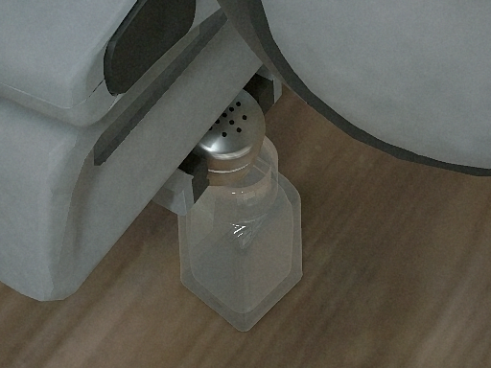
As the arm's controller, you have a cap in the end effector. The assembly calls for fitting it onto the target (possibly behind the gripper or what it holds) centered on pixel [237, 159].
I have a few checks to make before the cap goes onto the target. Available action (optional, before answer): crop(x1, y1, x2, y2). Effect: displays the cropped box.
crop(60, 60, 300, 300)
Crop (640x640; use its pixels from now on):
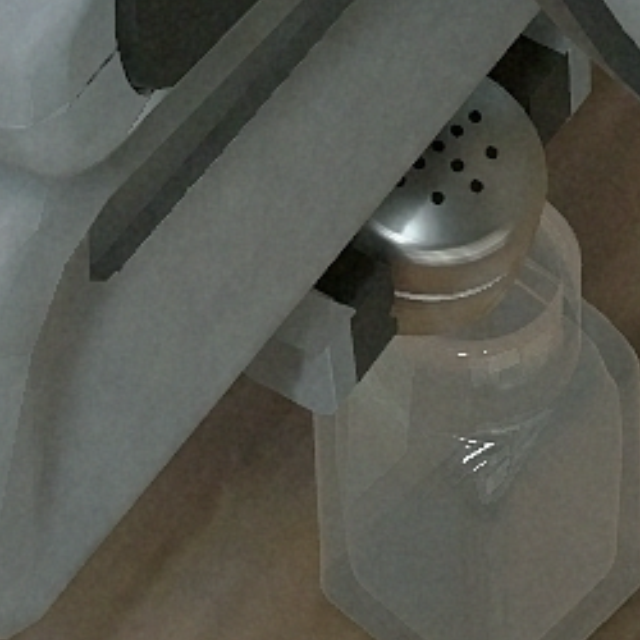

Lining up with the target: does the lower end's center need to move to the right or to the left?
Right

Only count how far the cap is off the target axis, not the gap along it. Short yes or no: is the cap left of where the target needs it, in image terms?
Yes
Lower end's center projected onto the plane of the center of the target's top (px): (411, 298)

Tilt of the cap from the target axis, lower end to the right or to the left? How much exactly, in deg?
Left, 12°

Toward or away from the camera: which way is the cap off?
Toward the camera

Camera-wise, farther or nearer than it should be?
Nearer
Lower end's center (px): (406, 223)
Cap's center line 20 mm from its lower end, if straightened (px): (400, 133)
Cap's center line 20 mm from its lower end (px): (434, 155)

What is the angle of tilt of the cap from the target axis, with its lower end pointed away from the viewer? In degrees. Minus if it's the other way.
9
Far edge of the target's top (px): (467, 176)
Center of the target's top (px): (472, 265)
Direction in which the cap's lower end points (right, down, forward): [-0.20, 0.40, 0.89]
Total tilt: 15°
